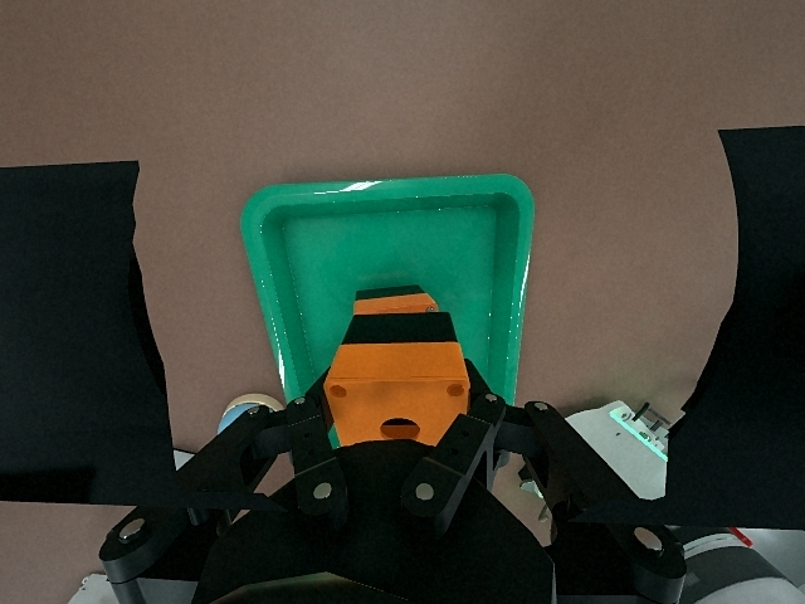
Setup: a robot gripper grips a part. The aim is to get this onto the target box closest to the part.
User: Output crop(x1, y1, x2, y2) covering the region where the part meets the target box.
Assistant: crop(270, 220, 520, 470)
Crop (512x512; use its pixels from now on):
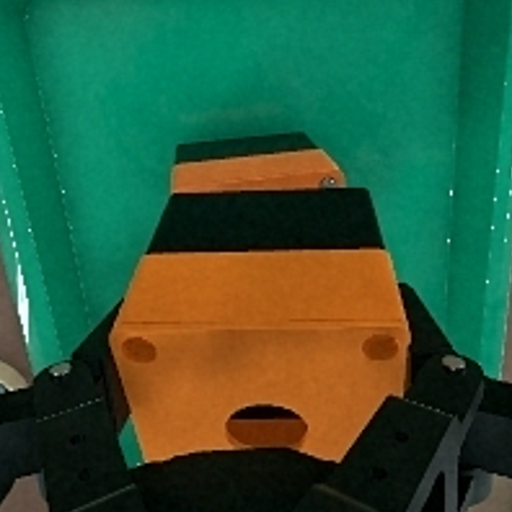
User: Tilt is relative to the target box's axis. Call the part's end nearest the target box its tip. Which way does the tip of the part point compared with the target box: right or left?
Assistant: Right
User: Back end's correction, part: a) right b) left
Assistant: a
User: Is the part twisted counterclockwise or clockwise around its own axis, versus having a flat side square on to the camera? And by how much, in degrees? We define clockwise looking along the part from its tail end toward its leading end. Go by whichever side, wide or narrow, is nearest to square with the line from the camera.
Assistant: counterclockwise, 5°
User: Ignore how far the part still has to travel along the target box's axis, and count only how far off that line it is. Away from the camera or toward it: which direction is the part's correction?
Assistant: Away from the camera.
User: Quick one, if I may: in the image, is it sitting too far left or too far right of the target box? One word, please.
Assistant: right
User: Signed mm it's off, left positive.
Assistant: -2.1 mm
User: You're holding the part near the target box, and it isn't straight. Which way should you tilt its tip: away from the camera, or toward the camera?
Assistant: away
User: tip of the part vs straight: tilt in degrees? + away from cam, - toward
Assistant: -7°
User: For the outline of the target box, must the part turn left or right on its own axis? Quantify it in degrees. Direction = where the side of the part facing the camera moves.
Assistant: 0°
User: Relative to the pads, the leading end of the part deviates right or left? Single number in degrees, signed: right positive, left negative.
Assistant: 0
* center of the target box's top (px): (265, 263)
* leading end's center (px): (273, 273)
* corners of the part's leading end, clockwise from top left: (167, 191), (370, 185), (364, 342), (195, 345)
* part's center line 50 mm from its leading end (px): (268, 385)
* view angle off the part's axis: 41°
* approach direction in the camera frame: [-0.16, -0.32, 0.93]
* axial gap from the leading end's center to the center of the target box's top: 21.8 mm
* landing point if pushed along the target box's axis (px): (265, 247)
